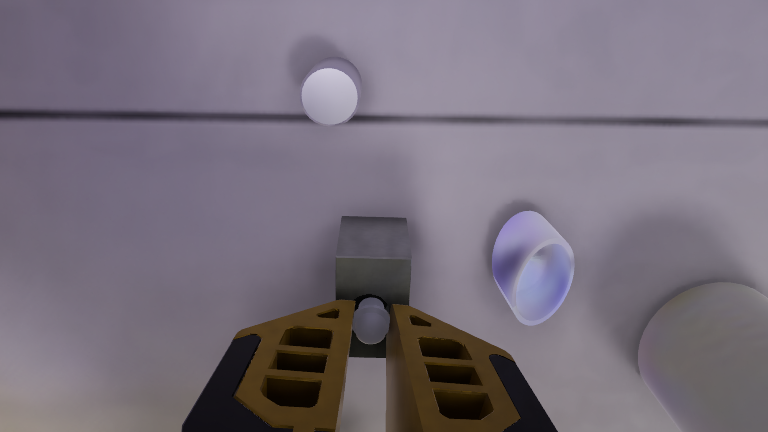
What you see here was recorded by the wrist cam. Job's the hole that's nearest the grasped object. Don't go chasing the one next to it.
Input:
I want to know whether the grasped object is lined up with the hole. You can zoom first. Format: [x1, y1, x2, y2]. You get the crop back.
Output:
[320, 240, 420, 340]
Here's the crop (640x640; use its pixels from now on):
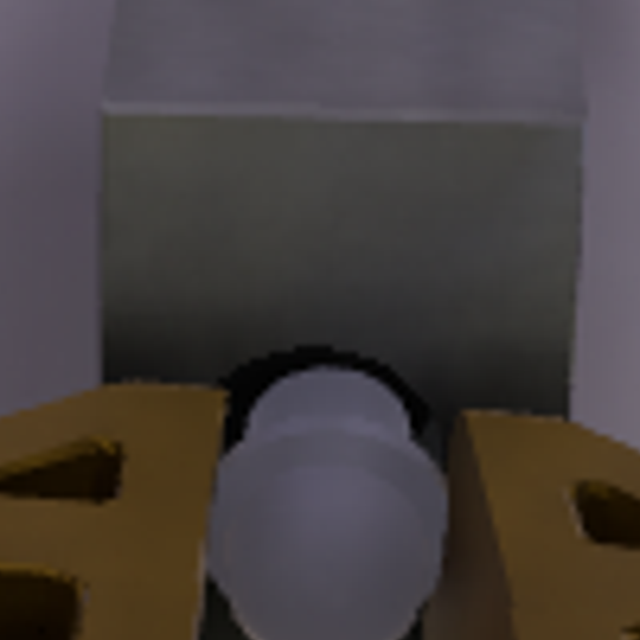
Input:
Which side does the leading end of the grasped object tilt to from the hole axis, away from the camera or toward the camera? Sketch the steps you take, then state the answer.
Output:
If it were straight, the grasped object would be seen about 30° from end-on
It's seen about 36° from end-on
Its rear end leans 36 - 30 = 6° away from the camera, so its leading end points toward the camera
Answer: Toward
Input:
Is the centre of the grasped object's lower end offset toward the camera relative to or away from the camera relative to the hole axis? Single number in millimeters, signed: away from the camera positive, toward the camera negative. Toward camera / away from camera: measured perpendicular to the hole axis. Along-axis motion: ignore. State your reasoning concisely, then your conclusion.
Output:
Leading end at [328, 436], hole at [313, 462]
Gap along the axis ≈ 0.6 mm
Pushed straight in, it lands at [328, 429]
Its miss has a component of 33.0 px toward the camera
Scale that way ≈ 19.54 px/mm
Offset = 33.0 / 19.54 = 1.7 mm
Answer: -1.7
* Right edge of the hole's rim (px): [443, 464]
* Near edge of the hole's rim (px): [315, 346]
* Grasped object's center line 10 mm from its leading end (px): [325, 575]
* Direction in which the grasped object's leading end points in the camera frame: [-0.01, -0.45, 0.89]
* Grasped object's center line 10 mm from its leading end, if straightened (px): [327, 555]
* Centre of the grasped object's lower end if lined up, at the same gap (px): [313, 469]
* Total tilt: 6°
